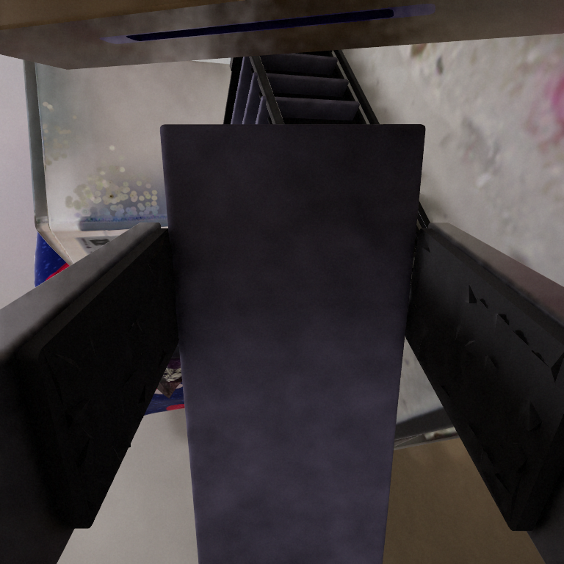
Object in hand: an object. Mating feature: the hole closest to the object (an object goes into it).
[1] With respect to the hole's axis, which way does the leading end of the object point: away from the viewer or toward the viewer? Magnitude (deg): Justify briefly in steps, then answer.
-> Leading end at (292, 124)
50 mm back along its center line: (291, 373)
If it were straight, that would be at (289, 370)
The difference has a component of 2.9 px toward the viewer
At about 2.5 px/mm, that's 2.9 / 2.5 = 1.2 mm
Its tail end leans asin(1.2 / 50) = 1° that way, so its leading end points away from the viewer
Answer: away, 1 deg
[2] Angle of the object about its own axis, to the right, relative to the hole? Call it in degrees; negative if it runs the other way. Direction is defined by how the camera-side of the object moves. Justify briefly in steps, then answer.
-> Across its leading end, its midline runs from (161, 124) to (423, 124)
Matched to the hole, that would run from (179, 127) to (432, 120)
So it's rolled about 20° to the right
Answer: 20
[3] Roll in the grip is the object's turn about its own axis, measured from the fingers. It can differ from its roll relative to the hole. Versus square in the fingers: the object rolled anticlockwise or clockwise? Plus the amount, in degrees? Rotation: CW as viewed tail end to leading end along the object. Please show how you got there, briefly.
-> Across its leading end, its midline runs from (161, 124) to (423, 124)
Square in the fingers, that would run from (162, 124) to (424, 124)
So it's rolled about 1° clockwise
Answer: clockwise, 1 deg
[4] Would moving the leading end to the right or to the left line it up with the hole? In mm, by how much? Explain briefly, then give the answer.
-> Leading end at (292, 124), hole at (247, 27)
Gap along the axis ≈ 15.4 mm
Pushed straight in, it lands at (294, 23)
Its miss has a component of 47.0 px to the right
Scale that way ≈ 5.98 px/mm
Offset = 47.0 / 5.98 = 7.9 mm
Answer: left, 7.9 mm
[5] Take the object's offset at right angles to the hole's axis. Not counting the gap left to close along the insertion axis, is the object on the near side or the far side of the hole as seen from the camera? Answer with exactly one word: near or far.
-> near
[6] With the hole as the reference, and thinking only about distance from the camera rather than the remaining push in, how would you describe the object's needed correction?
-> Further from the camera
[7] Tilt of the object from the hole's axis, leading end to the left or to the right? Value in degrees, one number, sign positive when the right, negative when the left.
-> 0
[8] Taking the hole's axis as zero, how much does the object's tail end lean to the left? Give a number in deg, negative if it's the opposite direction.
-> 0
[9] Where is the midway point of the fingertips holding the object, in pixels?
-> (293, 284)
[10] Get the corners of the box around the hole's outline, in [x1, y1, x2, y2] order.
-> [132, 10, 393, 40]
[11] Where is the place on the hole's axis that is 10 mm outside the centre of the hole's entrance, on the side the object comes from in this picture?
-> (248, 92)
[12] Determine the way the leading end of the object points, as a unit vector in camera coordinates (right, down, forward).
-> [0.00, -0.95, -0.30]
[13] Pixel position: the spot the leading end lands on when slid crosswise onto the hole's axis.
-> (249, 124)
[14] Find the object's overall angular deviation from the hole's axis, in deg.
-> 1 deg
